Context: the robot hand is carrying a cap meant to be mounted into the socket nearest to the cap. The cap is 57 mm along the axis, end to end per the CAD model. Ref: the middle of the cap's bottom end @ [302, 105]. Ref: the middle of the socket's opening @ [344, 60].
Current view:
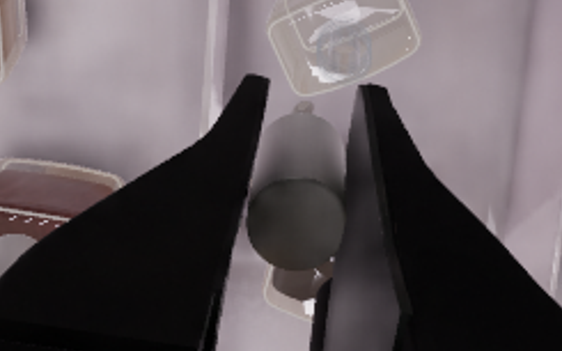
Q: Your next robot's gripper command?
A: Shift the cap 8 mm to the right and 8 mm nearer to the camera. Then guide it straight in.
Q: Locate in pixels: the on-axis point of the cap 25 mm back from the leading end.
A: [300, 149]
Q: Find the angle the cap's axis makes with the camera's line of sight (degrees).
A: 18.3
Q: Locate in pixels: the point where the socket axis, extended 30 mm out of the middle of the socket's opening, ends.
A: [344, 109]
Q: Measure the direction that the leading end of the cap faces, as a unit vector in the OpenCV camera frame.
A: [-0.06, -0.20, 0.98]
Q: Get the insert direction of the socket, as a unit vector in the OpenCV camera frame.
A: [-0.04, -0.21, 0.98]
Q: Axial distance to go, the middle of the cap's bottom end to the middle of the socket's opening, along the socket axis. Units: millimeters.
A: 5 mm
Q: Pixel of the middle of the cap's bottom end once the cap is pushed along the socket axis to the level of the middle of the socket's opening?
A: [303, 98]
